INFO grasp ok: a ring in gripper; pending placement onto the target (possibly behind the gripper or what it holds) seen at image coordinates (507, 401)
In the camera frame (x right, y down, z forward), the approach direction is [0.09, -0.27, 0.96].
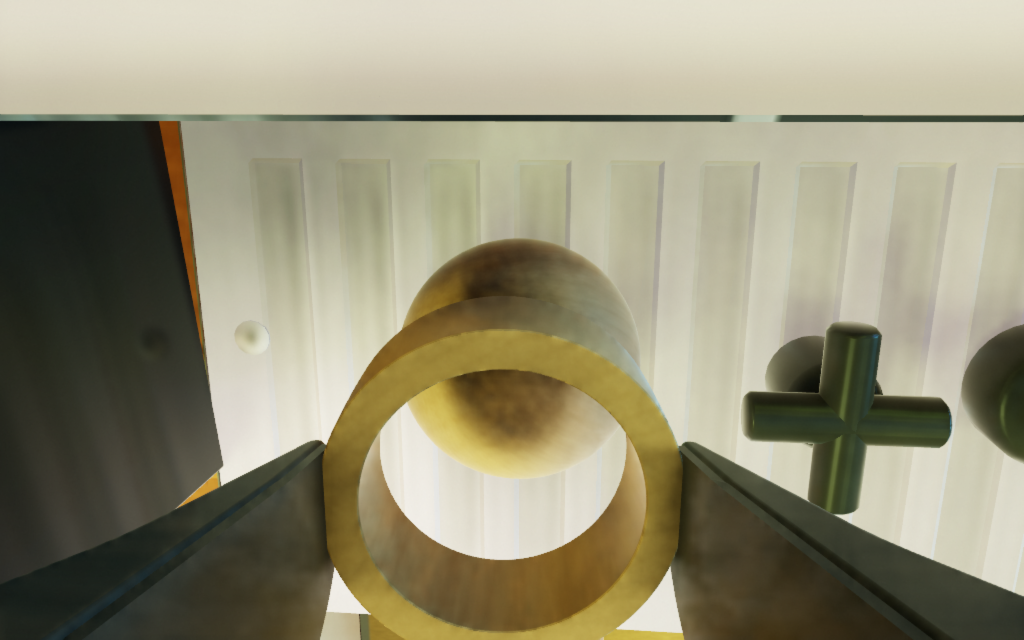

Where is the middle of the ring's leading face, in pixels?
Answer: [503, 449]
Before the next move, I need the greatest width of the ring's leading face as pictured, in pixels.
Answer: 317
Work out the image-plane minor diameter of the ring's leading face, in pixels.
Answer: 292
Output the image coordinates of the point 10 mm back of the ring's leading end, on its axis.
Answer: [502, 484]
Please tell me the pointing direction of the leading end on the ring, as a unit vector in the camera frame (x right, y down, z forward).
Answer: [-0.01, -0.25, 0.97]
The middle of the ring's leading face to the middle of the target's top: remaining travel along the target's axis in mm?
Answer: 14.2 mm
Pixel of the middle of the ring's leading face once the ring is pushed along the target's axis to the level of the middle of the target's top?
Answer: [512, 408]
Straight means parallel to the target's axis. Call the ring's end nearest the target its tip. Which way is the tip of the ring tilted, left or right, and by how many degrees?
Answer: Left, 5 degrees
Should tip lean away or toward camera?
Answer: toward
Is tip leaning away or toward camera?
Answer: away
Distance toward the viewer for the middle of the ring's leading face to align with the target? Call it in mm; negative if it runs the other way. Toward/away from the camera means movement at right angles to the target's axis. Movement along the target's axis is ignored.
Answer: +0.9
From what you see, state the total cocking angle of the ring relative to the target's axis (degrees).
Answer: 5
